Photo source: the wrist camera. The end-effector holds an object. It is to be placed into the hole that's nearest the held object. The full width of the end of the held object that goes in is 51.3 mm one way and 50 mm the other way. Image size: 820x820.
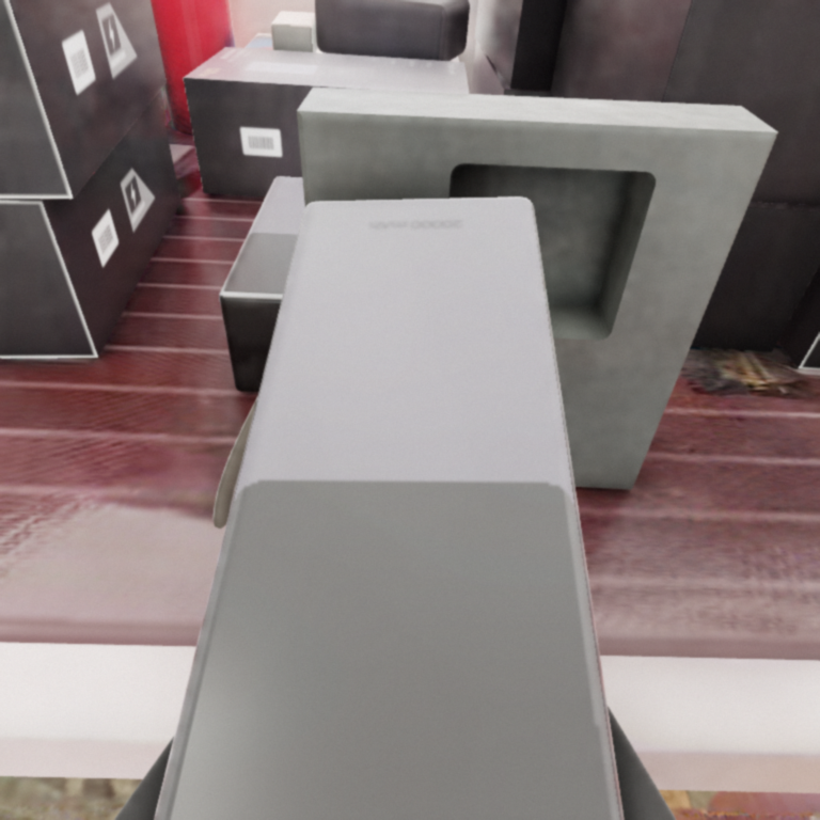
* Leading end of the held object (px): [421, 281]
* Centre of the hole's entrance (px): [537, 260]
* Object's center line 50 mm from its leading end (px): [414, 444]
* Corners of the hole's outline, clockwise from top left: [451, 162], [659, 172], [609, 340], [439, 332]
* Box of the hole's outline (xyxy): [439, 162, 659, 340]
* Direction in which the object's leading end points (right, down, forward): [0.04, -0.80, 0.60]
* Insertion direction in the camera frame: [0.04, -0.65, 0.76]
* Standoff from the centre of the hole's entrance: 19.5 mm
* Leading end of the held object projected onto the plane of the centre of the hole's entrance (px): [423, 246]
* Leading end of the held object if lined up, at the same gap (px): [546, 295]
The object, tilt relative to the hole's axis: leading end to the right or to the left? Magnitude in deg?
Right, 1.8°
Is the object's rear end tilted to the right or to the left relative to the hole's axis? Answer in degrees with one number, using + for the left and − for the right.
1.8
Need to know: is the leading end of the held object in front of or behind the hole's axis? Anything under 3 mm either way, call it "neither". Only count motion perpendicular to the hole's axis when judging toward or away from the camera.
In front
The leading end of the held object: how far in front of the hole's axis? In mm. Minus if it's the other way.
8.8
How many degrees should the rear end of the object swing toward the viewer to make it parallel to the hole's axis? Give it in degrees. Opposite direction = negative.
11.9
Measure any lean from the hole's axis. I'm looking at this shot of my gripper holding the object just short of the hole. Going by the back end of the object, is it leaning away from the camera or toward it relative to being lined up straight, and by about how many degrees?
Away from the camera, 11.9°
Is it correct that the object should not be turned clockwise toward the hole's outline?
No
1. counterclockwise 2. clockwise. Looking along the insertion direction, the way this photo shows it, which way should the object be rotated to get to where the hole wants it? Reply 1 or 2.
2
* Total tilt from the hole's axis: 12.0°
